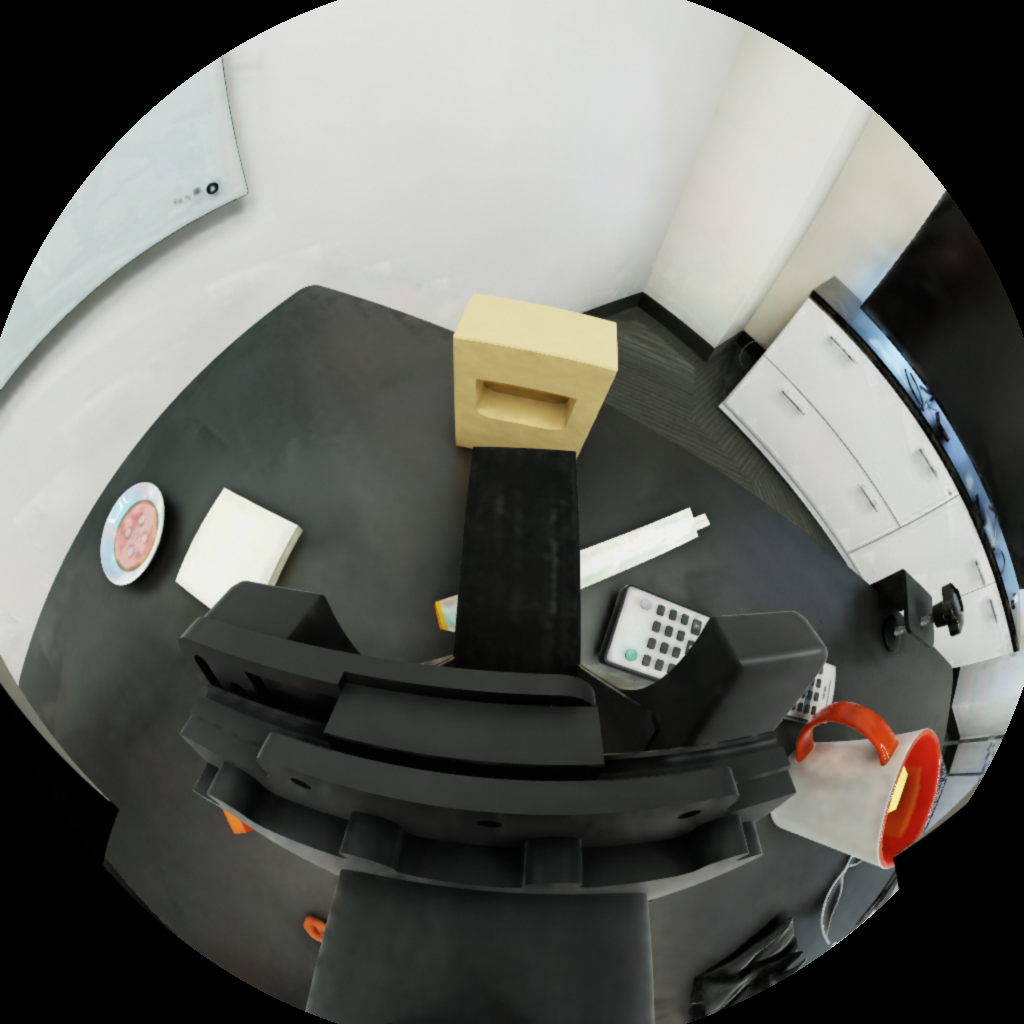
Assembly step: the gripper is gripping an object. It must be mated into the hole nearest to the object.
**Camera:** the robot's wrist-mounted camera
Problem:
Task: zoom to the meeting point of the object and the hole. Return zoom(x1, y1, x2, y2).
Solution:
zoom(270, 340, 660, 730)
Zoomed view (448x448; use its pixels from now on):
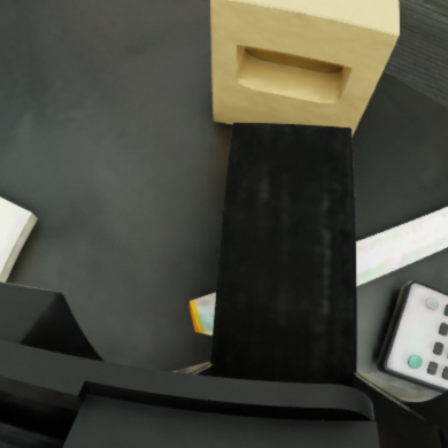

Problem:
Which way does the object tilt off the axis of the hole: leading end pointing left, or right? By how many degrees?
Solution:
7° left

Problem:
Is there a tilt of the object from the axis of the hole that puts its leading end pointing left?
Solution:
yes

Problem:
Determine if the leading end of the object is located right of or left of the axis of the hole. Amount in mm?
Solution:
6.4 mm right

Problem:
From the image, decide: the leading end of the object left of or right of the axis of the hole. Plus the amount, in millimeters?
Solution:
6.4 mm right

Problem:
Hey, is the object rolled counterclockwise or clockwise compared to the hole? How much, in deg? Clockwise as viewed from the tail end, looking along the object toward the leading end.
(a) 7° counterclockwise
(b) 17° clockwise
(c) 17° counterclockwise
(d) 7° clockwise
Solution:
a

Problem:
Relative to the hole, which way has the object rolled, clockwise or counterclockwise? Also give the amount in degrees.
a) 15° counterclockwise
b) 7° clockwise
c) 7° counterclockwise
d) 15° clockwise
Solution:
c

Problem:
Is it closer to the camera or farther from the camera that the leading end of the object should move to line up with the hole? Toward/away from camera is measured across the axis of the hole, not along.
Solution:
closer

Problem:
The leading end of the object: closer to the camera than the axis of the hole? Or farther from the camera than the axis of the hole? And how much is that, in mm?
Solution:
6.6 mm farther
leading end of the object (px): (291,140)
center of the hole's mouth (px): (290,76)
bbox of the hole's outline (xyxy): [235, 44, 352, 106]
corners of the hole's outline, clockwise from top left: (236,44), (352,67), (337,106), (235,86)
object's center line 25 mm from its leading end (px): (289,188)
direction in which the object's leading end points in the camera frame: [0.05, -0.90, 0.43]
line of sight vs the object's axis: 57°
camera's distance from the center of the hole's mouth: 21.8 cm
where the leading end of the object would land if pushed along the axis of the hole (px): (301,87)
